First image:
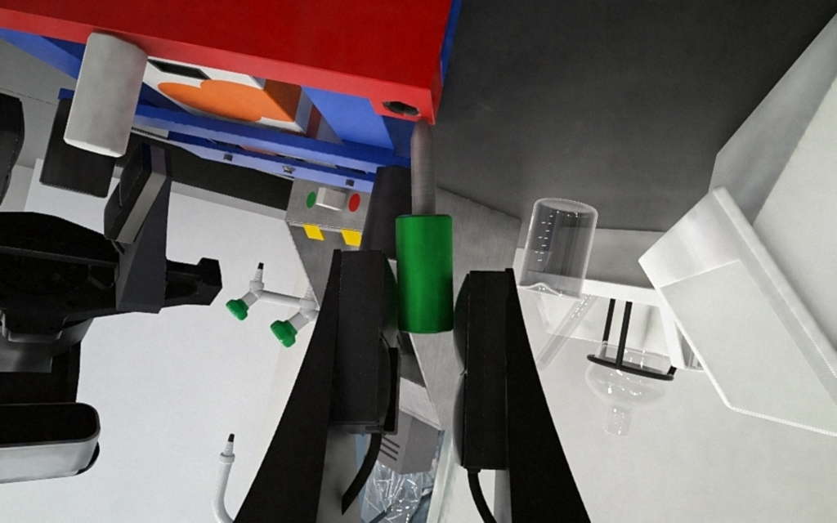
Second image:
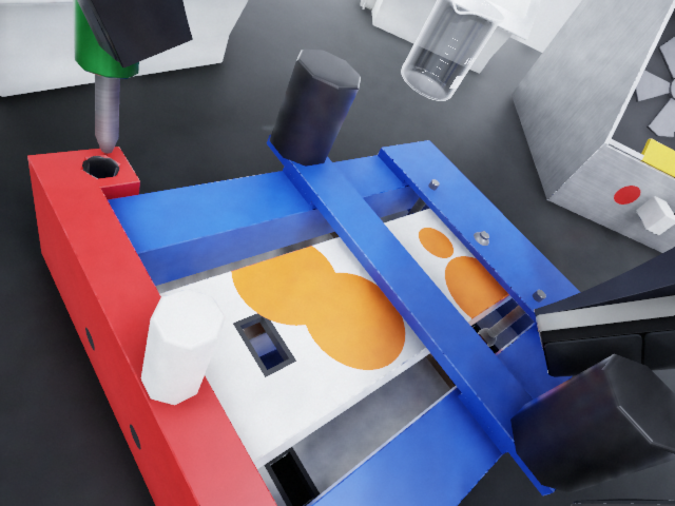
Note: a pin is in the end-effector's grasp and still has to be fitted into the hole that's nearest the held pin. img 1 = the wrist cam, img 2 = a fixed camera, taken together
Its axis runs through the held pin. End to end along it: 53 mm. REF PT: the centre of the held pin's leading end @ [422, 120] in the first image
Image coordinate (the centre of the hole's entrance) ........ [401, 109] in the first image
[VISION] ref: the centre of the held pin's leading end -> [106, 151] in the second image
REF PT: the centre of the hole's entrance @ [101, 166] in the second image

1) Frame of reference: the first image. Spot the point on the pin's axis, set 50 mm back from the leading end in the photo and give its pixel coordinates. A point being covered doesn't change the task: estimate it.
[426, 318]
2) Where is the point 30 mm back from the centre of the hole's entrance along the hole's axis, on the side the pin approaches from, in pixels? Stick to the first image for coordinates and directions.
[374, 227]
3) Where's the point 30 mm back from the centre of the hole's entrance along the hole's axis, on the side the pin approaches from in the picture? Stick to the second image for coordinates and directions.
[102, 72]
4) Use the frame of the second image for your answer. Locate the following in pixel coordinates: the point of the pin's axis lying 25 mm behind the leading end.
[107, 65]
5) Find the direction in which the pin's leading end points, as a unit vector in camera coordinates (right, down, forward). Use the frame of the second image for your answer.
[-0.29, 0.79, 0.54]
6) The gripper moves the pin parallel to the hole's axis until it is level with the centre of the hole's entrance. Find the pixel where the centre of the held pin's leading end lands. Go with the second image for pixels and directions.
[106, 153]
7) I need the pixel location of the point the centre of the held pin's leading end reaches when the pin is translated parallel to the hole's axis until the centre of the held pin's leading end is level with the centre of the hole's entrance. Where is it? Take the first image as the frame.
[422, 117]
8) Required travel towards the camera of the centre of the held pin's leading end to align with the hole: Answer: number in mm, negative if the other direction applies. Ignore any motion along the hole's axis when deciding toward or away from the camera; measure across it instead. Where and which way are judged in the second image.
6
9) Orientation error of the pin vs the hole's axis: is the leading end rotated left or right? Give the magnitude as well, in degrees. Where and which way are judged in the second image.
0 degrees
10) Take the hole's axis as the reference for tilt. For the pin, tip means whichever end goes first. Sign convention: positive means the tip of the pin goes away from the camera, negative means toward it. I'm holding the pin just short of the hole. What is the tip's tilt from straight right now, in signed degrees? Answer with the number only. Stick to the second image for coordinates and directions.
-14
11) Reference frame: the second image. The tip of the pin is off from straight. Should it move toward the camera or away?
away
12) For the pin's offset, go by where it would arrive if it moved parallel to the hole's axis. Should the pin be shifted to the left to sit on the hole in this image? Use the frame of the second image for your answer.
Yes
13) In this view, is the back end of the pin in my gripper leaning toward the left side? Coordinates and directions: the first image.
No
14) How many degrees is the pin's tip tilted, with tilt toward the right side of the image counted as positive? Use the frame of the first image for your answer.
-14°
